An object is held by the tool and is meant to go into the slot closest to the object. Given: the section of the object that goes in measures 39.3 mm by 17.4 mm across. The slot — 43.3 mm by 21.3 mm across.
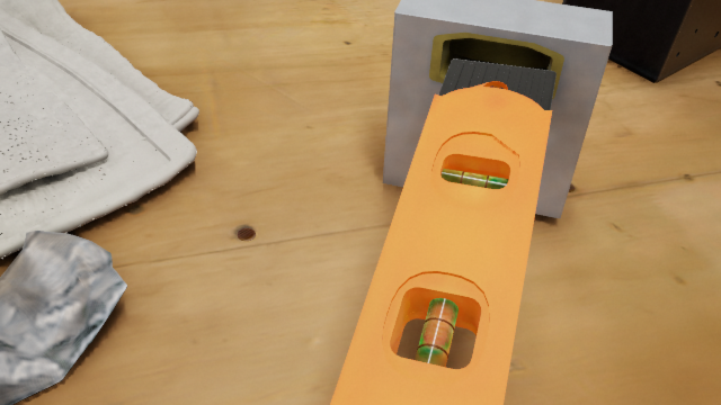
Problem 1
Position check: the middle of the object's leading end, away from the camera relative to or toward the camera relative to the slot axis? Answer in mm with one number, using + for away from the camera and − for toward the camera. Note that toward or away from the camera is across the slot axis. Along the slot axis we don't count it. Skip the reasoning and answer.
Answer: -6
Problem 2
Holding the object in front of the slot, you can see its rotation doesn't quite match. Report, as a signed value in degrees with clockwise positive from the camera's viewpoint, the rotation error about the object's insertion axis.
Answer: -3.1 degrees
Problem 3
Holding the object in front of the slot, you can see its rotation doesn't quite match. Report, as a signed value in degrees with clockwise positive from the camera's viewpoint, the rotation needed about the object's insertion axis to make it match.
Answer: +3.1 degrees
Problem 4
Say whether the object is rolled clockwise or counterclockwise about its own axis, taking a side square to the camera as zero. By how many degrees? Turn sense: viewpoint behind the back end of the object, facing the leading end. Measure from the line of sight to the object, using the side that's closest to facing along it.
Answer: Counterclockwise, 6.0°
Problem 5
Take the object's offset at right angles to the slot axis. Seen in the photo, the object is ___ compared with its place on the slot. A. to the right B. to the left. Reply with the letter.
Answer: A
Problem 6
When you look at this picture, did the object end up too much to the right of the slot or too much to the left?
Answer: right
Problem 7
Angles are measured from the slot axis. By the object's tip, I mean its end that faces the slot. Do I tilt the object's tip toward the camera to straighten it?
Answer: No.
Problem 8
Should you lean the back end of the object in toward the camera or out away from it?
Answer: toward
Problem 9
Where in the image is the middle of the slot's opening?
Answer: (494, 66)
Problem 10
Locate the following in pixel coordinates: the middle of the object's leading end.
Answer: (502, 72)
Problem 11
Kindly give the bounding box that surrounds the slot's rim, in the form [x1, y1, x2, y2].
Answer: [439, 38, 552, 94]
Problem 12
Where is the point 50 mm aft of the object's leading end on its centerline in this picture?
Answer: (479, 163)
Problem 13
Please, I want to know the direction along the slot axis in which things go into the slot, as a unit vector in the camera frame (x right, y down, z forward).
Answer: [0.27, -0.62, 0.74]
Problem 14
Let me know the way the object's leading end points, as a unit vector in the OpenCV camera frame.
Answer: [0.28, -0.73, 0.62]
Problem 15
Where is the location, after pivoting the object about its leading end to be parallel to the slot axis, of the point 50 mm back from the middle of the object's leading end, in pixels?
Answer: (484, 145)
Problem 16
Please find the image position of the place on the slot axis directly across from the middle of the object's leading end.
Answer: (490, 82)
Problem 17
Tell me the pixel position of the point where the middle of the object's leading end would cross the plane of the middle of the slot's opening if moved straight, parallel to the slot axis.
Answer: (506, 56)
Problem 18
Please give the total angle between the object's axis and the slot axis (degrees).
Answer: 9.4°
